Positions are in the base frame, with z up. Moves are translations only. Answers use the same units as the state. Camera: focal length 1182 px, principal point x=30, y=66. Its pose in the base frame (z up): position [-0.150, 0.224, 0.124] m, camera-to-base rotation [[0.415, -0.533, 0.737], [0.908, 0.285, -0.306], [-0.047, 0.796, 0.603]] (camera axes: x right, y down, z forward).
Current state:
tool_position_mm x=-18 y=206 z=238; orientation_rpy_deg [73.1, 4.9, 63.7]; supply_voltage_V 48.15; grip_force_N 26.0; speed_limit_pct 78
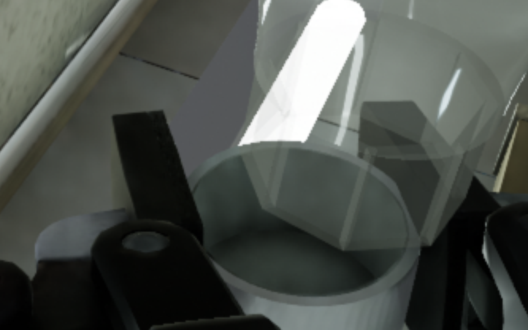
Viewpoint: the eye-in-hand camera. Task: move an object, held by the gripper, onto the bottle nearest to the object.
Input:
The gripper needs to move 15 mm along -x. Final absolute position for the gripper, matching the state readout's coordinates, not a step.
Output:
x=-33 y=206 z=238
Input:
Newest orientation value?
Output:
[73.1, 4.9, 63.7]
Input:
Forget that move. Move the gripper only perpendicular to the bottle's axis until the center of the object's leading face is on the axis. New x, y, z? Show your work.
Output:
Now at x=-18 y=206 z=238
Move by x=-6 y=5 z=0
x: -18 - 6 = -24
y: 206 + 5 = 211
z: 238 + 0 = 238
So: x=-24 y=211 z=238
